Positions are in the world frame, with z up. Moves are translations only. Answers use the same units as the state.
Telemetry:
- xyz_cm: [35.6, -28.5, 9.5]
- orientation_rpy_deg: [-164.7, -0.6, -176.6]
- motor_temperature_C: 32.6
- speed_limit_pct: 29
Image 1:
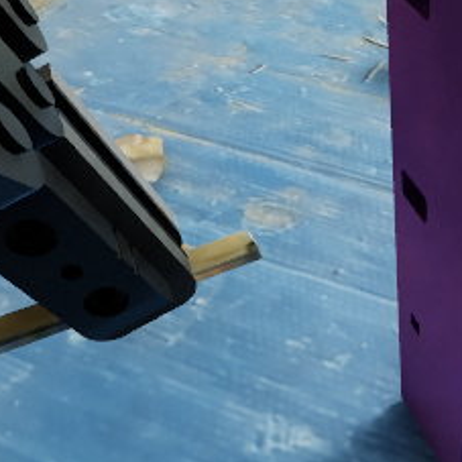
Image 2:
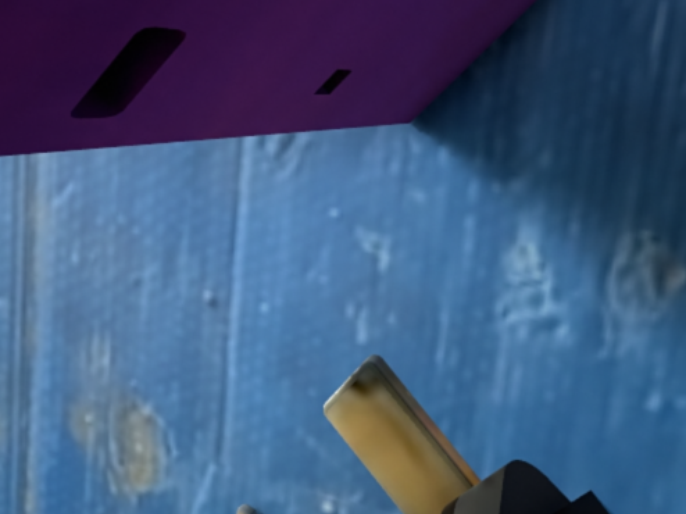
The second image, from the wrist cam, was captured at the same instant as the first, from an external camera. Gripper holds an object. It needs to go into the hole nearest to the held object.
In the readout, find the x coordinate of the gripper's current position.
35.6 cm

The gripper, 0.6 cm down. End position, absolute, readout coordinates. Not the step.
[35.6, -28.5, 8.9]
